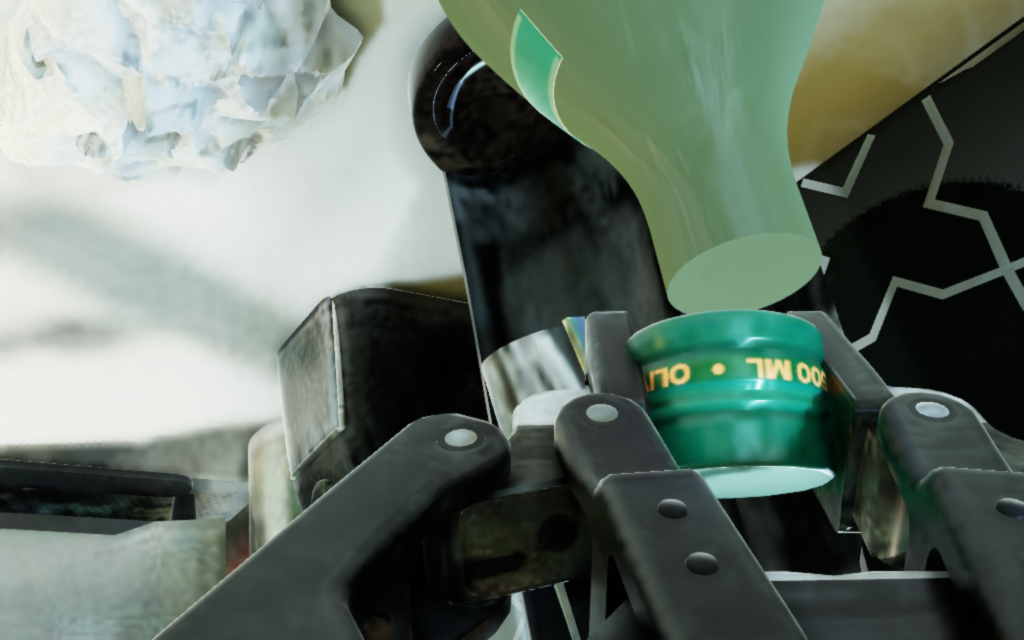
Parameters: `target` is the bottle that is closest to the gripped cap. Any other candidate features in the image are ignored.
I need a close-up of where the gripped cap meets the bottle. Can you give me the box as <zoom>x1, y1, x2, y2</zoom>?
<zoom>540, 130, 920, 510</zoom>
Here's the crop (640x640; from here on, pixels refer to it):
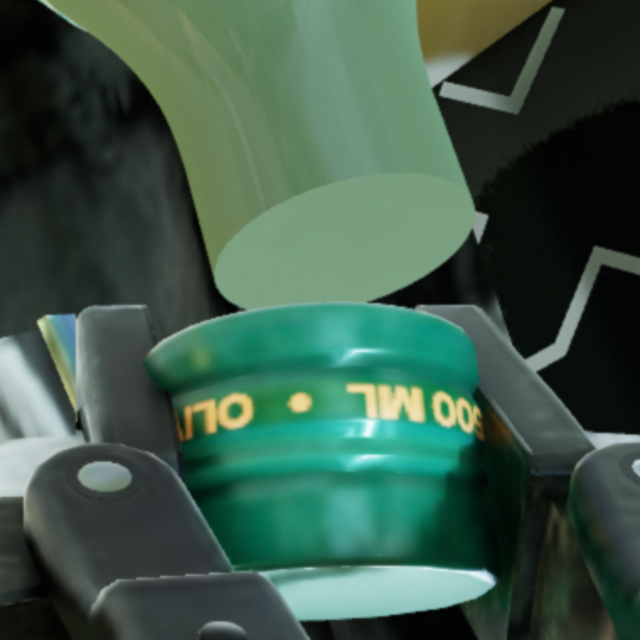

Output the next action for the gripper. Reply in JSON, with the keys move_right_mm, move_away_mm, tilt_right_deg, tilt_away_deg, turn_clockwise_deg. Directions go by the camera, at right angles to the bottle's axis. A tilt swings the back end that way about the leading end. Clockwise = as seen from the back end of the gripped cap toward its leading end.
{"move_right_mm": 6.3, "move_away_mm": -1.3, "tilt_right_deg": 11, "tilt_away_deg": -7, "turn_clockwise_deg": 0}

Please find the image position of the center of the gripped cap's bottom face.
(303,352)

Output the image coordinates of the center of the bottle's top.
(343,248)

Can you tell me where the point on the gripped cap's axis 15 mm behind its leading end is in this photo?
(316,507)

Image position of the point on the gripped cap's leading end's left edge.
(142,368)

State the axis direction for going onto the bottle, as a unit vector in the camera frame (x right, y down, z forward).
[-0.15, -0.86, 0.48]

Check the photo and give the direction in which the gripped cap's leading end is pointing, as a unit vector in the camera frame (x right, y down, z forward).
[-0.01, -0.94, 0.33]

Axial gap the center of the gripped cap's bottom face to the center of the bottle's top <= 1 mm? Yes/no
no

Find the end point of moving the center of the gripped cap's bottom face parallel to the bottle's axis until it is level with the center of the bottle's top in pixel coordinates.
(280,273)
